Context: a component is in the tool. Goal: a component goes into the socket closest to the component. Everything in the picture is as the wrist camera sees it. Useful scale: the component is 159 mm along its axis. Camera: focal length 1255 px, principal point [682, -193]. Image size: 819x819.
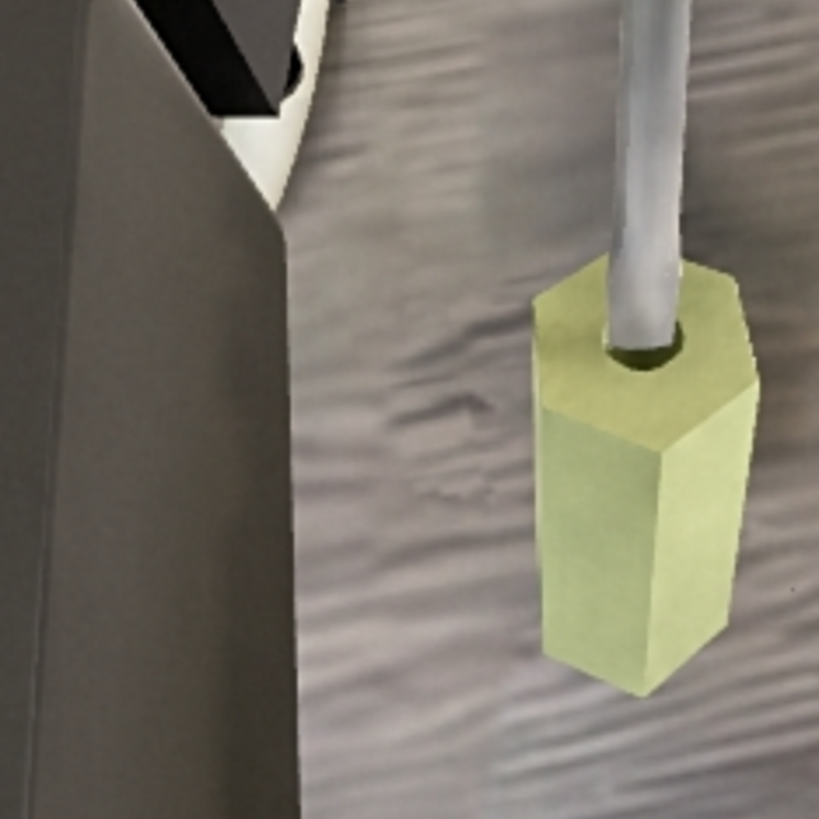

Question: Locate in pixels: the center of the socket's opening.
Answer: [643, 338]
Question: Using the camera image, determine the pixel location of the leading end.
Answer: [640, 345]
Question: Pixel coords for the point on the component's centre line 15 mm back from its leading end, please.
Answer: [648, 191]
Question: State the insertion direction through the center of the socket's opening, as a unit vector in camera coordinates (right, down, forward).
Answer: [-0.05, 0.85, 0.52]
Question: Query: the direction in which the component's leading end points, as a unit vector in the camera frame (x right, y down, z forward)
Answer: [-0.05, 0.97, 0.22]
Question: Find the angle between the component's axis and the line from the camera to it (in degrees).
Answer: 54
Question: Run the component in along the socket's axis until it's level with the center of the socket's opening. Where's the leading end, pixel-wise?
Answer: [639, 354]
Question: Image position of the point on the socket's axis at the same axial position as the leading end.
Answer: [643, 329]
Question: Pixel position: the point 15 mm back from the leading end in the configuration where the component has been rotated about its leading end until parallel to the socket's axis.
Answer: [646, 230]
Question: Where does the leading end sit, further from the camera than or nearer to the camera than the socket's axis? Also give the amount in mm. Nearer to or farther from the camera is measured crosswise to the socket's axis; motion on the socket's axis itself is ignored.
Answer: 1.6 mm nearer
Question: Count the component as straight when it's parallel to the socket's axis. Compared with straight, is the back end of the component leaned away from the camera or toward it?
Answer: Away from the camera
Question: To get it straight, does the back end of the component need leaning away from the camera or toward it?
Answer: Toward the camera
